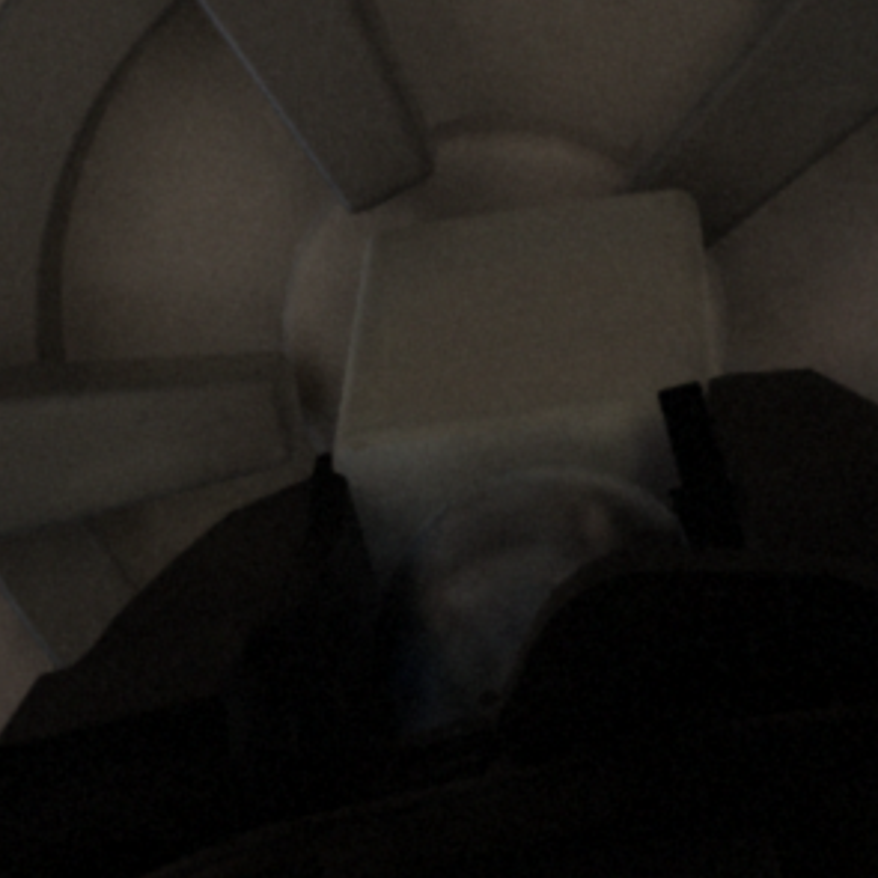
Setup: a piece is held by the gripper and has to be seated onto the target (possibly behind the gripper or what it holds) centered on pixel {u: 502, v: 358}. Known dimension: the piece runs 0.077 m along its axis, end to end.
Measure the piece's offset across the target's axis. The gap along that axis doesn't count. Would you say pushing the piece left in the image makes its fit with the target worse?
No
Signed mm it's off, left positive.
-5.2 mm
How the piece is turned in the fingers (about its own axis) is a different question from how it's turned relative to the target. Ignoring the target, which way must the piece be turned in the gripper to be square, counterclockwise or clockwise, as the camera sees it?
It must be turned counterclockwise in the gripper.
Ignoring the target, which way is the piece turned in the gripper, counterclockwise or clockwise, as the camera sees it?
It's turned clockwise in the gripper.
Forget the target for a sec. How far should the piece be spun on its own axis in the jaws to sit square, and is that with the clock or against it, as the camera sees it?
7 degrees against the clock
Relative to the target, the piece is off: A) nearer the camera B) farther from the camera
A
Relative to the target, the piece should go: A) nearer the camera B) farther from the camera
B
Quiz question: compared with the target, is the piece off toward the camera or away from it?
Toward it
